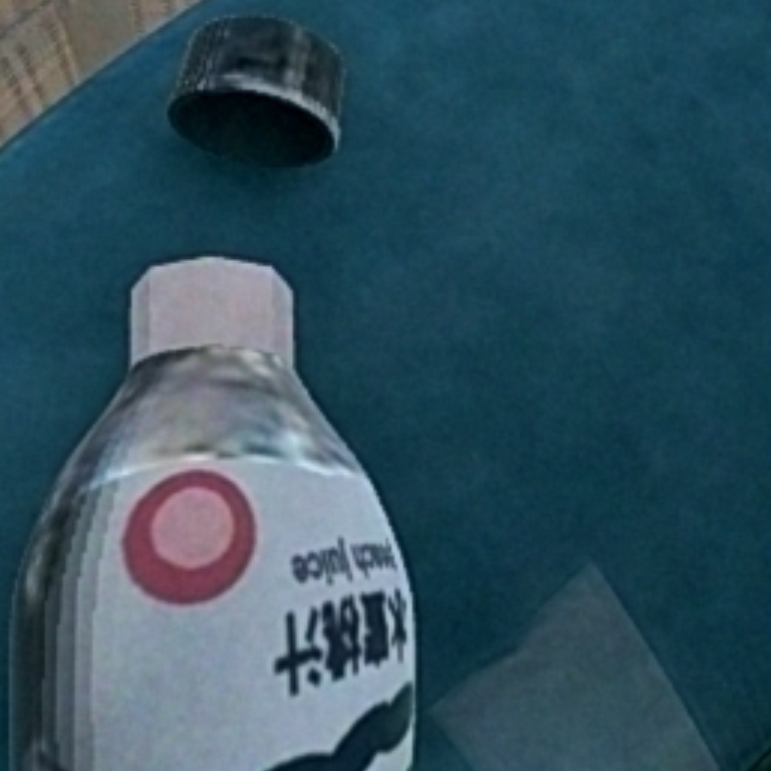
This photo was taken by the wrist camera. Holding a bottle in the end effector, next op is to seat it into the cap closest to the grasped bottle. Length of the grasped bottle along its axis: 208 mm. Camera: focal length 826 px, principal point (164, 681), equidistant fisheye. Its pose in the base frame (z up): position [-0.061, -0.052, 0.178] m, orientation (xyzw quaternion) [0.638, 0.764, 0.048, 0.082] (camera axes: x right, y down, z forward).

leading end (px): (211, 289)
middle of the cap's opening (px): (251, 130)
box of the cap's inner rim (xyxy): [176, 92, 326, 164]
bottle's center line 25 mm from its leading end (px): (212, 423)
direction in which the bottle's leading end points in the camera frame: [0.00, -1.00, -0.08]
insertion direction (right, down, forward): [0.20, -0.96, -0.19]
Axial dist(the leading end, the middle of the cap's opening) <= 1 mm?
no
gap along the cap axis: 37.4 mm
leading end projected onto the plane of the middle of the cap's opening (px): (250, 112)
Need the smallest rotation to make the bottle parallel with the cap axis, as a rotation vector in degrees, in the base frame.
[0, 6, -12]
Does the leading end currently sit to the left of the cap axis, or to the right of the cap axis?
left
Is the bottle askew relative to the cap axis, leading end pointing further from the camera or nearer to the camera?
further
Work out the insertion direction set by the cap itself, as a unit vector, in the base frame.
[-1.00, 0.03, 0.00]
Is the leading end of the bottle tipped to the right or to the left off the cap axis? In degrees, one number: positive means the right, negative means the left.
-11.6
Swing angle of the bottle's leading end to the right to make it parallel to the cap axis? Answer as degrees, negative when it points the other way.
11.6
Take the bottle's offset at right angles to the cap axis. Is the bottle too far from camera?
No
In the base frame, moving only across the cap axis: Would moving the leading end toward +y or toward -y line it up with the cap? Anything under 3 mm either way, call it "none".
none
